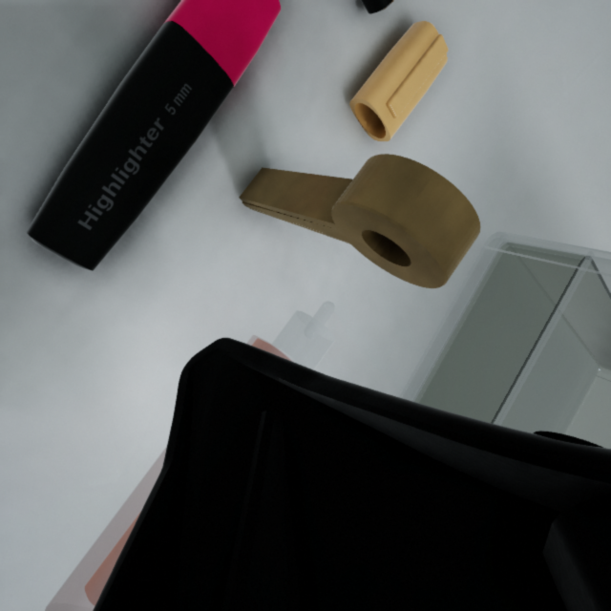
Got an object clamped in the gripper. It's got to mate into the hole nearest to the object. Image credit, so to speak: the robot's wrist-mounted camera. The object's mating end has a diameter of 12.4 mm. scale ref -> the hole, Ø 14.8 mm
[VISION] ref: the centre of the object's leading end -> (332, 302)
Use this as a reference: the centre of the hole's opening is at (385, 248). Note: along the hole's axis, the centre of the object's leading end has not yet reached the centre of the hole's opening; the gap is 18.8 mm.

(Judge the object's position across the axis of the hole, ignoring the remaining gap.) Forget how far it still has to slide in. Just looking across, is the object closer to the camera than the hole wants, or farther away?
farther away
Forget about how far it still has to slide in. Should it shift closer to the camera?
Yes
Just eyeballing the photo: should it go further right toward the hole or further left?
It should go further right.
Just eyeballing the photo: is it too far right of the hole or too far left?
It's too far left.
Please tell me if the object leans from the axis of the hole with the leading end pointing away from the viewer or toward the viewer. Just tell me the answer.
Away
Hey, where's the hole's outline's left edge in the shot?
(361, 232)
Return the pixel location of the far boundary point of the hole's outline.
(380, 255)
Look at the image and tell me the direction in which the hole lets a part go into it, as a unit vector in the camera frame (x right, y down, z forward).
[0.58, -0.80, 0.12]
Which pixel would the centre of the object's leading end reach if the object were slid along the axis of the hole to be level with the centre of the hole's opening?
(373, 245)
